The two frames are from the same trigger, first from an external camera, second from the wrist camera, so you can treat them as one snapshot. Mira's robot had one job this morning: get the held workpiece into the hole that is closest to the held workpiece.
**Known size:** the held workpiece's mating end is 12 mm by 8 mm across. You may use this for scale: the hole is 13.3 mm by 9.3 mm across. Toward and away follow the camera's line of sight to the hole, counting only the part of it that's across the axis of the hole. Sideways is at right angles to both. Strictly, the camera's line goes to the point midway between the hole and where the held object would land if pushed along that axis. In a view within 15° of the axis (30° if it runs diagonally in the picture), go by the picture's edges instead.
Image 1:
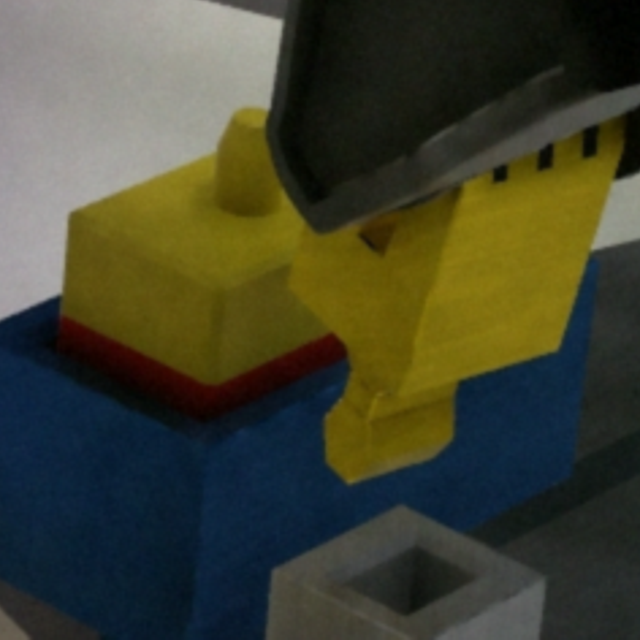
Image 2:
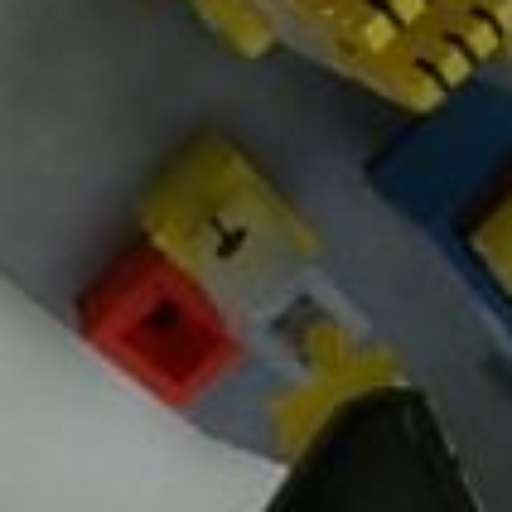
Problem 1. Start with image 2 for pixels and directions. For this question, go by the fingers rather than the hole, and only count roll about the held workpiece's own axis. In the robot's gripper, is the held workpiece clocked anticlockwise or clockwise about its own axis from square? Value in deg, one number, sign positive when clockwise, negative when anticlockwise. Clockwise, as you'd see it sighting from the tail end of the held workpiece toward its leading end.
0
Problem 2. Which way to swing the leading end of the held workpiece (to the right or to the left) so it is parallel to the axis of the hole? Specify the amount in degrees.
left, 12°
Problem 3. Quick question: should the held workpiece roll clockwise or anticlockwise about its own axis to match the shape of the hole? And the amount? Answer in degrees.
anticlockwise, 11°
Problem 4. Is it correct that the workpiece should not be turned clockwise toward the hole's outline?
Yes
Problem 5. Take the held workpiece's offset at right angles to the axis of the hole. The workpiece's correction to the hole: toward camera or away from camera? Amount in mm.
Away from camera, 4.8 mm.
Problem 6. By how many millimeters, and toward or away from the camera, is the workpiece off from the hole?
4.8 mm toward the camera.
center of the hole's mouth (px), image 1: (410, 572)
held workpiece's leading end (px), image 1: (379, 460)
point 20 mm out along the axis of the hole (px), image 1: (429, 409)
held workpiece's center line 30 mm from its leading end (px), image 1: (446, 240)
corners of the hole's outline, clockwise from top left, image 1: (330, 575), (415, 531), (489, 568), (404, 613)
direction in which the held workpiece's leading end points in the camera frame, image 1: [-0.25, 0.79, 0.56]
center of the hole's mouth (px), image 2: (307, 331)
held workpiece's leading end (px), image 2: (331, 345)
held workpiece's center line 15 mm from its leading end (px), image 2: (349, 397)
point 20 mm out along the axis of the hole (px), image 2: (348, 383)
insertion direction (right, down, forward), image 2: [-0.35, -0.39, 0.85]
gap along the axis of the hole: 14.4 mm
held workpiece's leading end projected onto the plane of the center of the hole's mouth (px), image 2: (302, 310)
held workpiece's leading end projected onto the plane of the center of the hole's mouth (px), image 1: (366, 577)
